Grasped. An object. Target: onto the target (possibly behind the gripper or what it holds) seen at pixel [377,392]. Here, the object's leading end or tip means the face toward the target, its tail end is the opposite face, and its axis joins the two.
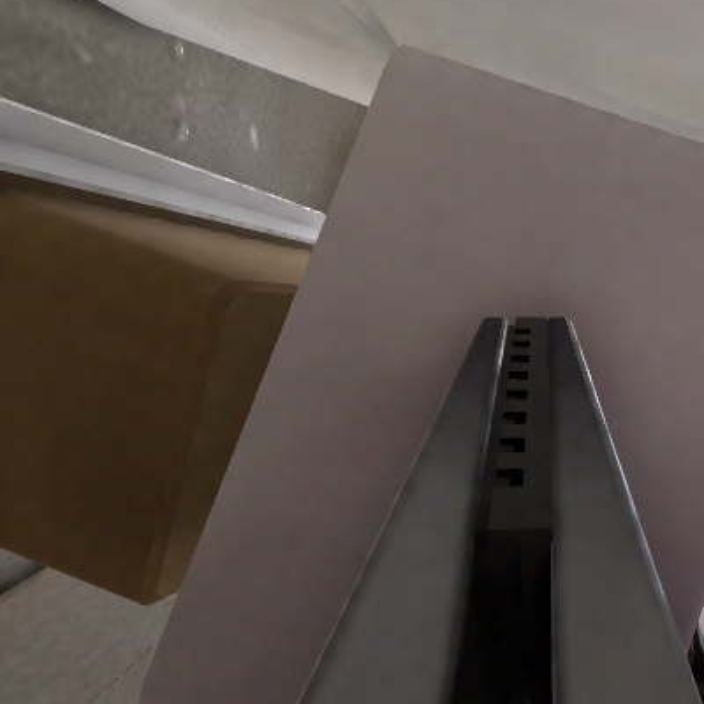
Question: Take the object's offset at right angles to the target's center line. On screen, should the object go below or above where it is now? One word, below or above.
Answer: below

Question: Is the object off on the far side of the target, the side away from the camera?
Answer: No

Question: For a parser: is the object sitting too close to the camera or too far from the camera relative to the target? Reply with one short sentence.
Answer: It is too close to the camera.
